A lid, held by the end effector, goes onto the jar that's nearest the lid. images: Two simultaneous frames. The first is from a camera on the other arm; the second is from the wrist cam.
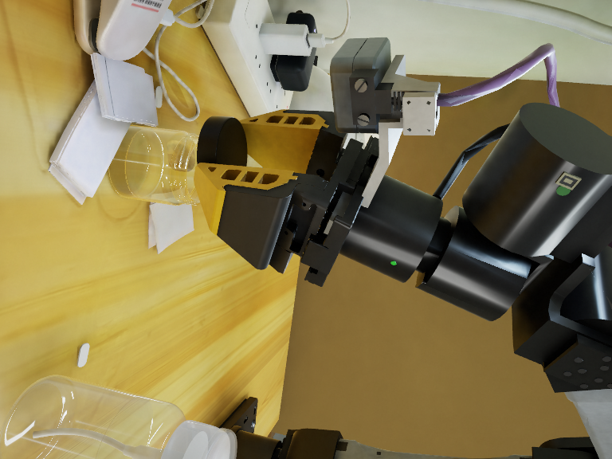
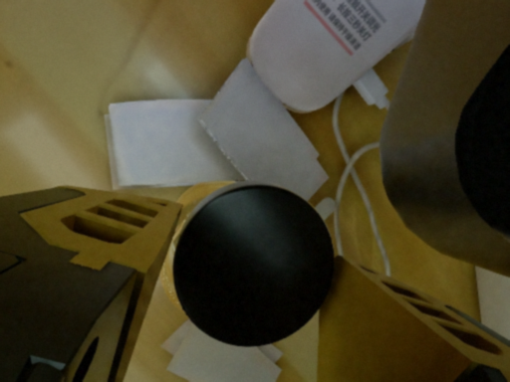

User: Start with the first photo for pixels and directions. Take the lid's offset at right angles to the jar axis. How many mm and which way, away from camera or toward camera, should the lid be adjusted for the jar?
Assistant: 1.0 mm away from the camera.
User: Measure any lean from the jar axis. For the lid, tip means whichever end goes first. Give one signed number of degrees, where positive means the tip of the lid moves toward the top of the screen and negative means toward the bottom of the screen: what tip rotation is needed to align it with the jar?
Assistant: 3
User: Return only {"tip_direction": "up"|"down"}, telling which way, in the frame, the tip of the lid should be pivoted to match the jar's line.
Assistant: {"tip_direction": "up"}
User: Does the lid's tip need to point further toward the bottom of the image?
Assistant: No
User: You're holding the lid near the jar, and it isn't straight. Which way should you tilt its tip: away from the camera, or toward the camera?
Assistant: toward
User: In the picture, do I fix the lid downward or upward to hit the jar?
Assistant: Fix it downward in the picture.
